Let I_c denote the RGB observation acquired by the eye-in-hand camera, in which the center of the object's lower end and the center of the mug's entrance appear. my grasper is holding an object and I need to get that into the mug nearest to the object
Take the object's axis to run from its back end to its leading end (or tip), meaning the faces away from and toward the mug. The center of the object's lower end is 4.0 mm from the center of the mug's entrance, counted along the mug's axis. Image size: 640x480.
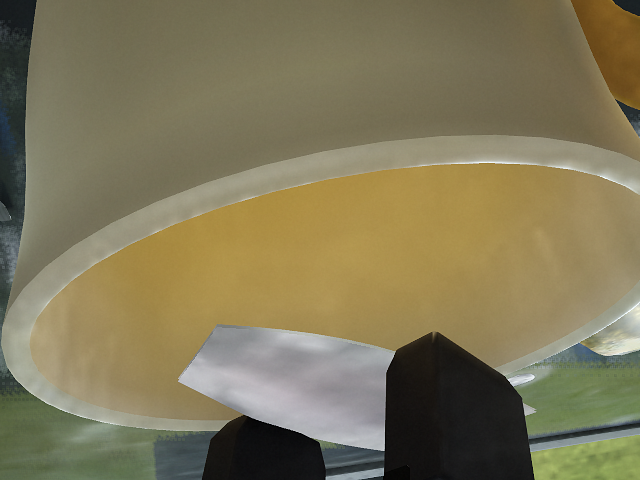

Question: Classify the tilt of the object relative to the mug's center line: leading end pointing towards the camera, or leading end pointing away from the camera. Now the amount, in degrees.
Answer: Away, 5 degrees
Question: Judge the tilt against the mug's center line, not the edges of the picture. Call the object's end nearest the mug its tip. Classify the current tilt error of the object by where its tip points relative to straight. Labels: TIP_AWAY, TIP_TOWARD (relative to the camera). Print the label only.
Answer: TIP_AWAY
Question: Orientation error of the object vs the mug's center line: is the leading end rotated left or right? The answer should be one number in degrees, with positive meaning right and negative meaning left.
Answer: 5
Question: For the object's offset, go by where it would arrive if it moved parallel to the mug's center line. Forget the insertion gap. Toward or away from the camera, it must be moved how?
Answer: Toward the camera
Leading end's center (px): (334, 376)
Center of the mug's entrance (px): (353, 341)
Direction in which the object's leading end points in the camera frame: [-0.08, -0.84, 0.54]
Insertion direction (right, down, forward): [-0.17, -0.87, 0.47]
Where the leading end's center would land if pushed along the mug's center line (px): (329, 350)
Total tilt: 6 degrees
